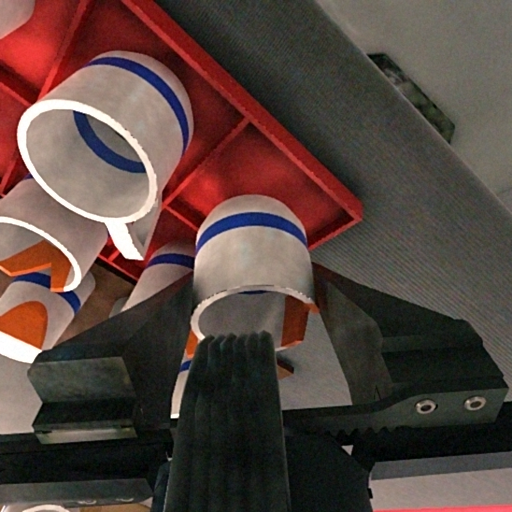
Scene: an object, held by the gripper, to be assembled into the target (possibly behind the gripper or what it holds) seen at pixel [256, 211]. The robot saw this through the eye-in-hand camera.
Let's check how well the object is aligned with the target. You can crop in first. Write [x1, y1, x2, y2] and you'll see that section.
[140, 70, 440, 370]
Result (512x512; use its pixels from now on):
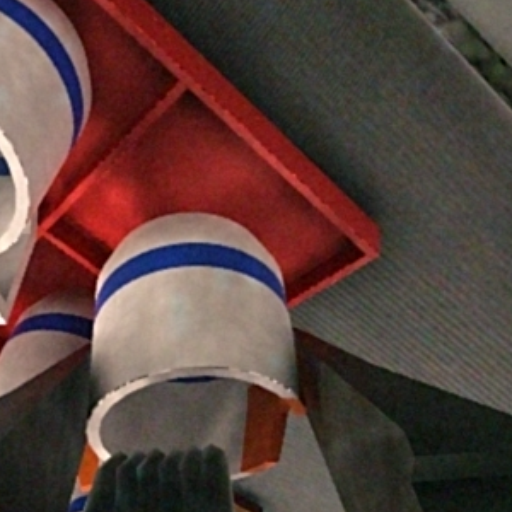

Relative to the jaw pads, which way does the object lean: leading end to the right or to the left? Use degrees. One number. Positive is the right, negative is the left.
0

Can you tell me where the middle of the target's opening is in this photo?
(199, 242)

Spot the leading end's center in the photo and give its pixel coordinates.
(189, 272)

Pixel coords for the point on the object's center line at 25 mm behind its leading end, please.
(192, 333)

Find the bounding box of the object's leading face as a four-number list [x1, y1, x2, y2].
[109, 210, 267, 323]

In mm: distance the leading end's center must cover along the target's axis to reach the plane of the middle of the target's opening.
14.4 mm

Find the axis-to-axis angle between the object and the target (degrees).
14
